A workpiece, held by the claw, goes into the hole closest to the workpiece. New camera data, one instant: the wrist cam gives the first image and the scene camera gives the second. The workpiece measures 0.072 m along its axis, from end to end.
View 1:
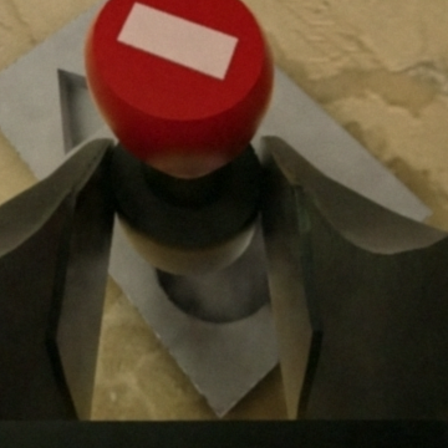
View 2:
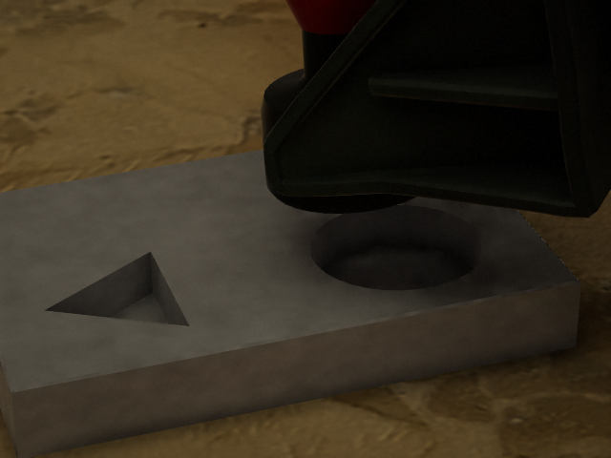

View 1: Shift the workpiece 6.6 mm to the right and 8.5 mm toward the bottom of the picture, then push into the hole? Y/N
No. Tilt the workpiece's top 3° to the left and 6° toward the bottom of the picture, pivoting on its bottom. Then make that move, and push it straight in.
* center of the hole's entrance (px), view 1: (214, 251)
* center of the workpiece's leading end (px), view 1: (186, 205)
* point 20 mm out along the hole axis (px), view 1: (210, 236)
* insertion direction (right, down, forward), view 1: [0.07, 0.42, 0.91]
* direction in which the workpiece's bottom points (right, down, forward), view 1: [0.02, 0.51, 0.86]
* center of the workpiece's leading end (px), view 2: (354, 179)
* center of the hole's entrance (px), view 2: (397, 246)
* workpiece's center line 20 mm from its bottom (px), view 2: (348, 97)
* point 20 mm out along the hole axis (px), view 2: (399, 170)
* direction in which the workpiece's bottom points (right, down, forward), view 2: [0.08, 0.90, 0.44]
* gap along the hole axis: 19.4 mm
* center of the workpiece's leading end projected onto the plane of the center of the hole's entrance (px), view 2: (353, 253)
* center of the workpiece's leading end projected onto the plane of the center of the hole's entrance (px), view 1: (192, 223)
